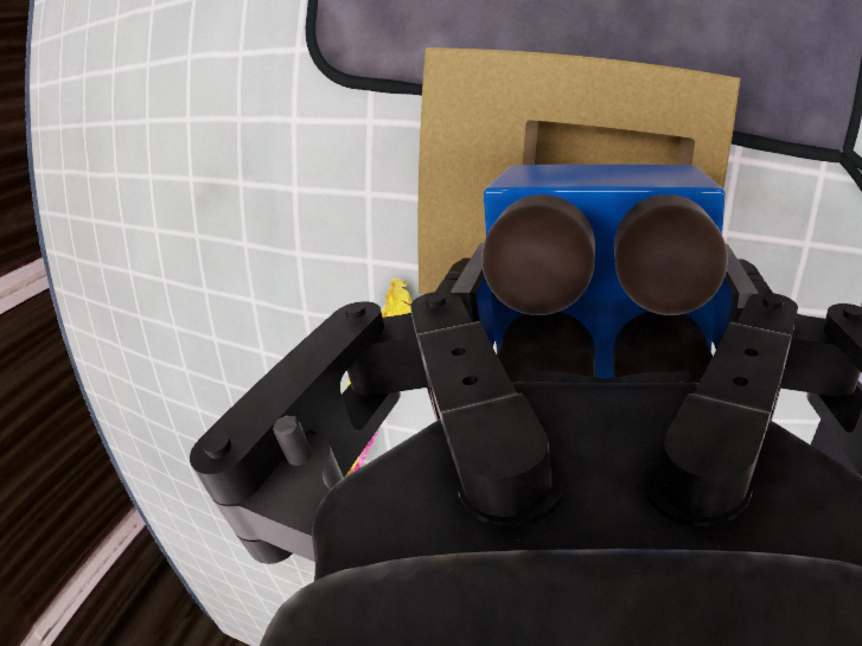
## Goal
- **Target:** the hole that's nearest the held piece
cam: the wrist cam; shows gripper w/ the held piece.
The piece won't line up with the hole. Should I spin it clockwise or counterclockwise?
Spin it 6.2° clockwise.
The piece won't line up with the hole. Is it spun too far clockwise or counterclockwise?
It's spun 6.2° too far counterclockwise.
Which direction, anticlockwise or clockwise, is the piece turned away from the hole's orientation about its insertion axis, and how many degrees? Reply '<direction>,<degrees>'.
anticlockwise,6.2
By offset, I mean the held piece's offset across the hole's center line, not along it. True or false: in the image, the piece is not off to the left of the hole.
True
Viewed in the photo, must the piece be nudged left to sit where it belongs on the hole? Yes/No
Yes
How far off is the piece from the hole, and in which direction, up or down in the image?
8.9 mm down
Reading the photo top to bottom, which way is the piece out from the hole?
Toward the bottom
